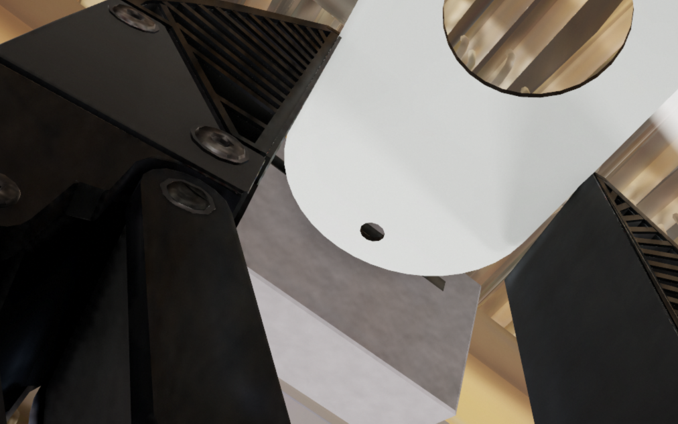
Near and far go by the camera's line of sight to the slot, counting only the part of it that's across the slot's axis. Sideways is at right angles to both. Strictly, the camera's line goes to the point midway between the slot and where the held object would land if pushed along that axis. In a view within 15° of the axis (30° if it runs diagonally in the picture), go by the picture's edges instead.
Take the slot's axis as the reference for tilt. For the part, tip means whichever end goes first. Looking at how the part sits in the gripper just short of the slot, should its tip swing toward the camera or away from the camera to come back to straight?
Its tip should swing 2° toward the camera.
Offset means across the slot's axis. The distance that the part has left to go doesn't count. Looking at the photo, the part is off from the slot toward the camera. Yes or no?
Yes
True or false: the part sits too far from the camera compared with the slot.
False
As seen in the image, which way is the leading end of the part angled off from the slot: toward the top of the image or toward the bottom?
bottom
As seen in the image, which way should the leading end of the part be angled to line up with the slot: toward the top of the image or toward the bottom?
top
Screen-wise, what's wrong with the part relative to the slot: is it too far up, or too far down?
It's too far down on the screen.
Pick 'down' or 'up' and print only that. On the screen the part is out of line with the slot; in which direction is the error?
down
